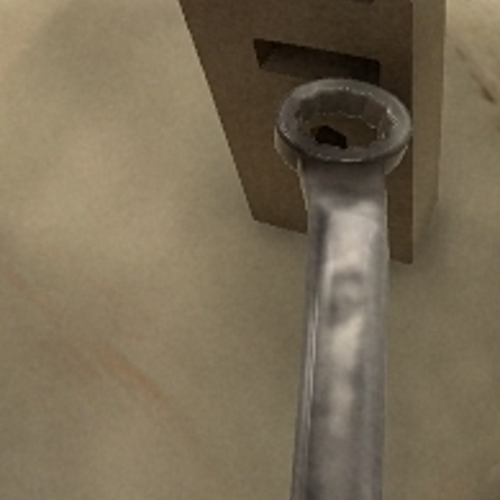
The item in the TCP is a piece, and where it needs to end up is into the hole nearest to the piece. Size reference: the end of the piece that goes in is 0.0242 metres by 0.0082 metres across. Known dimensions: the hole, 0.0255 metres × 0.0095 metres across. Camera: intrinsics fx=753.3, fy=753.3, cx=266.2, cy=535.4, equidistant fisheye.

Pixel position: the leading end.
(342, 89)

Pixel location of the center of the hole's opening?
(317, 65)

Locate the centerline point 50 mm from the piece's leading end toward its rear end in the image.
(334, 337)

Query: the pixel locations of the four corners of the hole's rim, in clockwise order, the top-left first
(251, 37), (379, 60), (381, 94), (260, 70)

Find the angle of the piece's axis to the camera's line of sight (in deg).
52°

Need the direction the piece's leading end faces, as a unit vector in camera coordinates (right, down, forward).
[0.06, -1.00, 0.07]

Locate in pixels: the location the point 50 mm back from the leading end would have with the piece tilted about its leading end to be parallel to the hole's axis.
(231, 310)

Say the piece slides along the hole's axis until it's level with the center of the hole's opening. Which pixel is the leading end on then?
(351, 71)

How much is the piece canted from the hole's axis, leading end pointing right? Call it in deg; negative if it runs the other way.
-19

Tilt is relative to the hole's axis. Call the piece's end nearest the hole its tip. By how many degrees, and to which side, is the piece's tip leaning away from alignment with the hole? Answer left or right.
19 degrees, left

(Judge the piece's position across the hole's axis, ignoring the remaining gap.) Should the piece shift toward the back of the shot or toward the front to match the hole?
Toward the back

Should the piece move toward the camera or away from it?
away

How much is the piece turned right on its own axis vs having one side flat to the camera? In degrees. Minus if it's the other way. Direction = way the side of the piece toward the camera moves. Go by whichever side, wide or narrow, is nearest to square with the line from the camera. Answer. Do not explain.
+3

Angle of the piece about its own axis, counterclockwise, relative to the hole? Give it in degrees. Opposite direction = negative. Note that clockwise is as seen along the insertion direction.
-10

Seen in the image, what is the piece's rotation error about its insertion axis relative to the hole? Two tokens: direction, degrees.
clockwise 10
